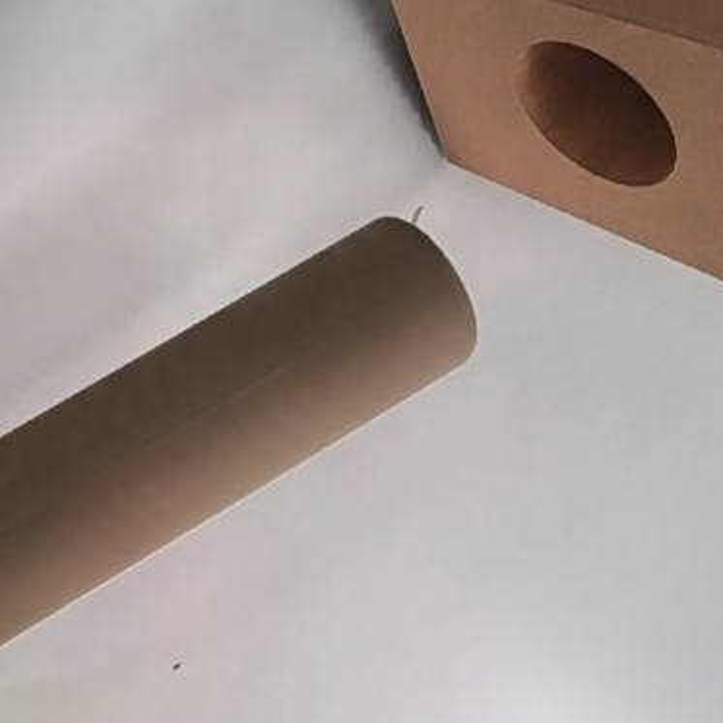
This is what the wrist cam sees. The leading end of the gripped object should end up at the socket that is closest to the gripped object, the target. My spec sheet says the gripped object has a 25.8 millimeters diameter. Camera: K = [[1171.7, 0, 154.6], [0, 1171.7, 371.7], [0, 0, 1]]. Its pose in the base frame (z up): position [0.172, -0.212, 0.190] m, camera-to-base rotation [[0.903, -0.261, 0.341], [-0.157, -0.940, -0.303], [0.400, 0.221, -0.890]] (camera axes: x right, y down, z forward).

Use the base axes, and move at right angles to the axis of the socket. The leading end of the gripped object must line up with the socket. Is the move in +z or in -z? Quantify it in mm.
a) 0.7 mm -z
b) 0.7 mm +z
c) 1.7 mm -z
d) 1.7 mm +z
d

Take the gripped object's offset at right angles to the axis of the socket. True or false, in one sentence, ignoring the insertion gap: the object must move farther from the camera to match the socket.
False, it must not move farther from the camera.

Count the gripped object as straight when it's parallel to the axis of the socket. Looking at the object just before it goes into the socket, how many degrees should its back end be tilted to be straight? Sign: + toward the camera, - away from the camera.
-2°

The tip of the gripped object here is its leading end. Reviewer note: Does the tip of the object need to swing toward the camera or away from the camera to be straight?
The tip needs to swing 2° toward the camera.

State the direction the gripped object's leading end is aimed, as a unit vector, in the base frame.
[0.95, 0.29, 0.11]

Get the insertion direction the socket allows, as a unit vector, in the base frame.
[0.86, 0.52, 0.00]
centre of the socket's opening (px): (591, 116)
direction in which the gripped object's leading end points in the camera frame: [0.86, -0.50, 0.14]
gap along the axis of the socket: 36.6 mm
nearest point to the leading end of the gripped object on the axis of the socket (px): (435, 281)
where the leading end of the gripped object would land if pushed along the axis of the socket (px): (586, 120)
